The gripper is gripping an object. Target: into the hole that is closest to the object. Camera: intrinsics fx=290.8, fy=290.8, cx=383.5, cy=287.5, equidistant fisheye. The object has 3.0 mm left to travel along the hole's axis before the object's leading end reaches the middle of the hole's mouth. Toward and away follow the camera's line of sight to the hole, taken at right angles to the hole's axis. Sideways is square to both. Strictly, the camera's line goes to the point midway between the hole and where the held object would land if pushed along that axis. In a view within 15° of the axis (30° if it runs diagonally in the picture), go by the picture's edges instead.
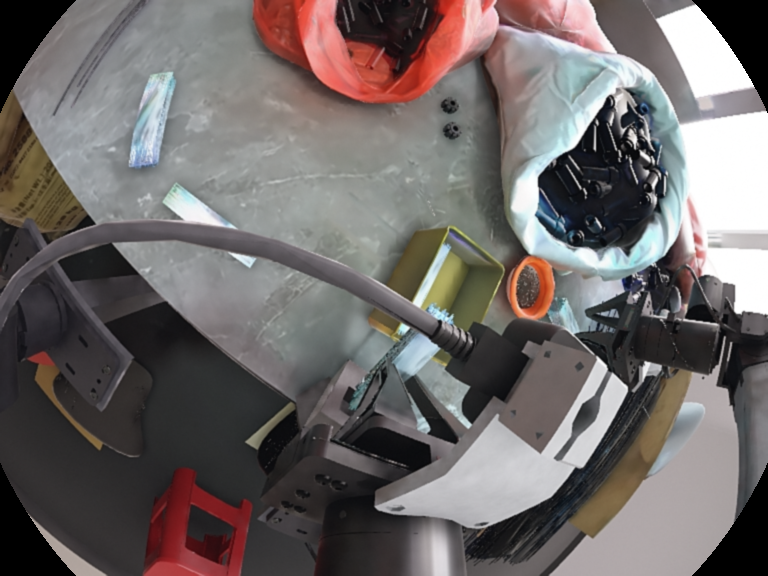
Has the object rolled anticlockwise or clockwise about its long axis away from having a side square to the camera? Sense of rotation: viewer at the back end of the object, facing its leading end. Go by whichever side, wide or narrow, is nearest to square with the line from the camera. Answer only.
Anticlockwise

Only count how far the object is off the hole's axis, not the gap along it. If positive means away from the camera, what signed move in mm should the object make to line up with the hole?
-2.2 mm

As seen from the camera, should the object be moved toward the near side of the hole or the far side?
near

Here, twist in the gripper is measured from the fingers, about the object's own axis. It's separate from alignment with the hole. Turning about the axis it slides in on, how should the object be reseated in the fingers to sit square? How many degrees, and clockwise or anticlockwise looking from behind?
8 degrees anticlockwise

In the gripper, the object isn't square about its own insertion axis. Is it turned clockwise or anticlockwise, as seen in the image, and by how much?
clockwise, 8°

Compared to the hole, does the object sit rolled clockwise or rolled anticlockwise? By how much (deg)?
Anticlockwise, 2°

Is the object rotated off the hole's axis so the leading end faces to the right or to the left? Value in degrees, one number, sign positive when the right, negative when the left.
1

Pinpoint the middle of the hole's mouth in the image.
(354,404)

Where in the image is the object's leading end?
(360,403)

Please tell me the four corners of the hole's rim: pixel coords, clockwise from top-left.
(348,385), (369,399), (360,423), (337,408)

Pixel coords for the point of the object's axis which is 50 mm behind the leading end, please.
(397,365)

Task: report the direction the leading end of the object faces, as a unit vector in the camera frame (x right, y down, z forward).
[-0.55, 0.73, 0.41]

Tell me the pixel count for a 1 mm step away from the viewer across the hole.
0.9

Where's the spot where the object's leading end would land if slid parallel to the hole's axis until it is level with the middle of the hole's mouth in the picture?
(358,405)

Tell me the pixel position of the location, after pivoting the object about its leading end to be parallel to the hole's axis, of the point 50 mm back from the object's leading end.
(398,365)

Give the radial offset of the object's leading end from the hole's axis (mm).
3.3 mm

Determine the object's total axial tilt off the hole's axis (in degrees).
2°
